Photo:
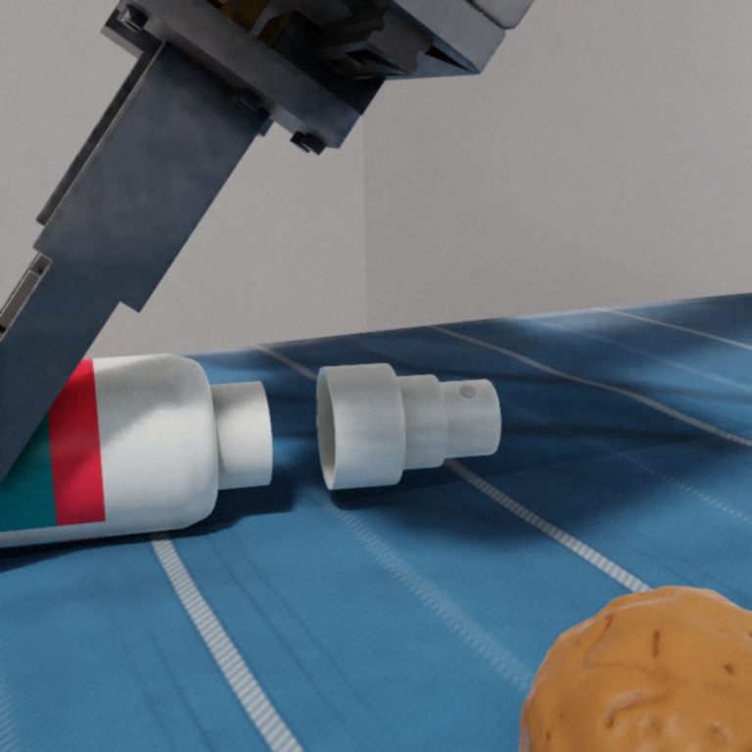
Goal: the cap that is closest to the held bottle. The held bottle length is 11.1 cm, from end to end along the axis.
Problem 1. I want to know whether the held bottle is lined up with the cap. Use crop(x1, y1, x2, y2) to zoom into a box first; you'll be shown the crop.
crop(0, 160, 460, 620)
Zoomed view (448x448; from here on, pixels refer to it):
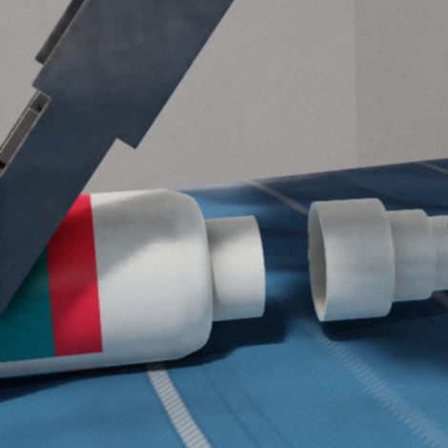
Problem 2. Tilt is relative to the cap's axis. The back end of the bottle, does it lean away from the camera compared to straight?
No
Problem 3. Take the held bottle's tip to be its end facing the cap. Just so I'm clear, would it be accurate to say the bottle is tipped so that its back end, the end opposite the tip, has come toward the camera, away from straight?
Yes
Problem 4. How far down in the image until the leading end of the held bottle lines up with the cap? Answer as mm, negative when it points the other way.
0
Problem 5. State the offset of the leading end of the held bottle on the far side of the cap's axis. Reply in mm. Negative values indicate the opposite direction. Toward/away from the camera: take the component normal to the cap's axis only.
0
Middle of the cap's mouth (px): (317, 261)
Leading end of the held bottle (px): (256, 266)
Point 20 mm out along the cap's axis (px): (219, 268)
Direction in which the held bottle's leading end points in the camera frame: [0.97, -0.07, 0.24]
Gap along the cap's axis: 12 mm
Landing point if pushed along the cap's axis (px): (317, 261)
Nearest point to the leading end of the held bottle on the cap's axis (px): (256, 265)
